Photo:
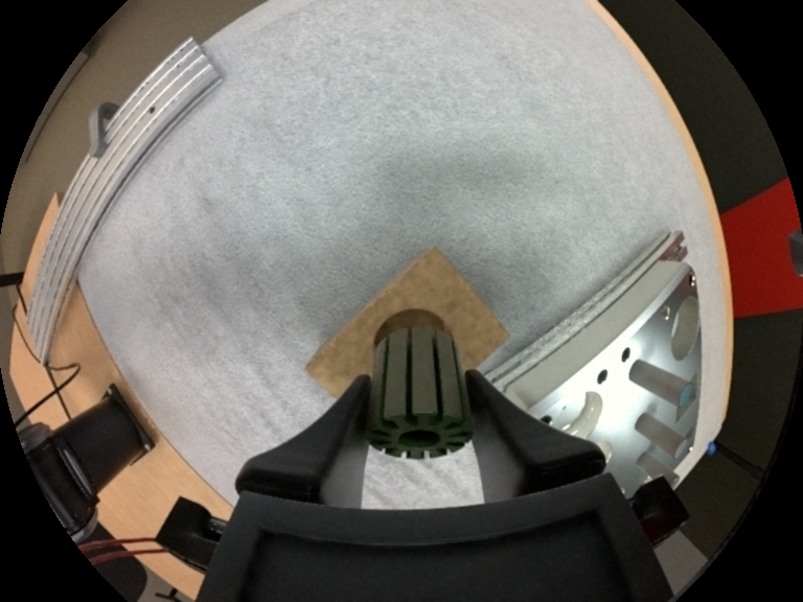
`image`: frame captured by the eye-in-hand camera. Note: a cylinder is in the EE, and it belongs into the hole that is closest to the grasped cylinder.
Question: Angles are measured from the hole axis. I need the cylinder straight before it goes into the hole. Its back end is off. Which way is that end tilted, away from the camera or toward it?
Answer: Away from the camera.
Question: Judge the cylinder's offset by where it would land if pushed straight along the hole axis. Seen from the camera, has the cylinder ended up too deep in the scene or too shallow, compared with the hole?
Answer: Too shallow
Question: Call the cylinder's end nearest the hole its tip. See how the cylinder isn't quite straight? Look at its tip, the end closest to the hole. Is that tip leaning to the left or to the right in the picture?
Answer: Right
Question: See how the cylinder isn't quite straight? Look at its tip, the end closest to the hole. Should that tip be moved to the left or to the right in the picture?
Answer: Left
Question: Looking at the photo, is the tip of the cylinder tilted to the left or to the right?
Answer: To the right.
